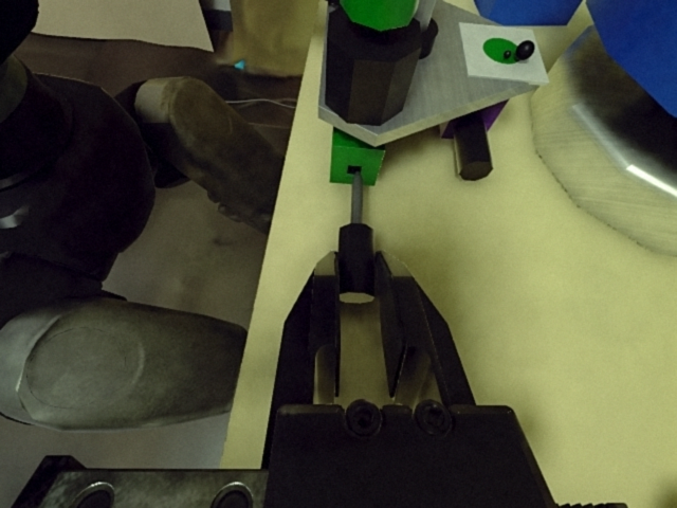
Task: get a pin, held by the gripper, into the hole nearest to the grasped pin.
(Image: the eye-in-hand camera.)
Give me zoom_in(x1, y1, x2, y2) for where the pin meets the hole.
zoom_in(280, 120, 390, 230)
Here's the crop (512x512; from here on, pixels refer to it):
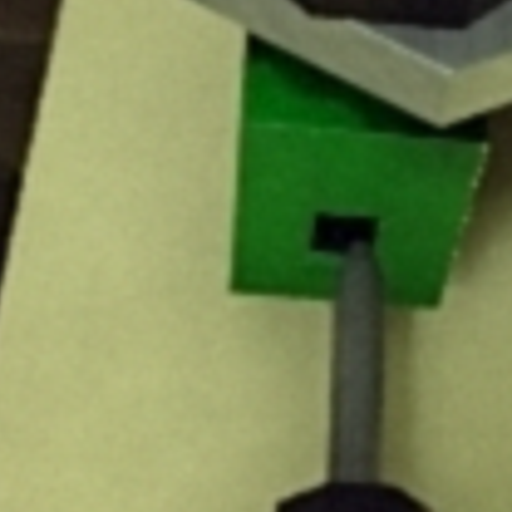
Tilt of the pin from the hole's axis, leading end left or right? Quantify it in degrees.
left, 1 degree
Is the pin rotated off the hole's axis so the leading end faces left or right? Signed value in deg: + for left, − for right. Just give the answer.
1
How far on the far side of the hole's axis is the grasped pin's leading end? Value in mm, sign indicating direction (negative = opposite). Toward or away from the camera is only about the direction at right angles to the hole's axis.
-3
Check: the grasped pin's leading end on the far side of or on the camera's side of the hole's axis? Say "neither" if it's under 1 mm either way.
camera's side
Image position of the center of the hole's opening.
x=345, y=239
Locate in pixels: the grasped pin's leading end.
x=360, y=245
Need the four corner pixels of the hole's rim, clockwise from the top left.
x=315, y=216, x=380, y=220, x=373, y=262, x=311, y=257
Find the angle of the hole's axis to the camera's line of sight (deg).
52 degrees
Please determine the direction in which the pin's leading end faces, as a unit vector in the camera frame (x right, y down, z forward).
[0.05, -0.92, 0.40]
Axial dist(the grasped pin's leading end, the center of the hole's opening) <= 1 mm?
no
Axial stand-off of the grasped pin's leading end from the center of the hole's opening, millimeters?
3 mm
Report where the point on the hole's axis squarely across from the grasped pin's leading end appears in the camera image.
x=344, y=262
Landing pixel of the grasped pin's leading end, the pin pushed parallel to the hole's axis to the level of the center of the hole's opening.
x=361, y=222
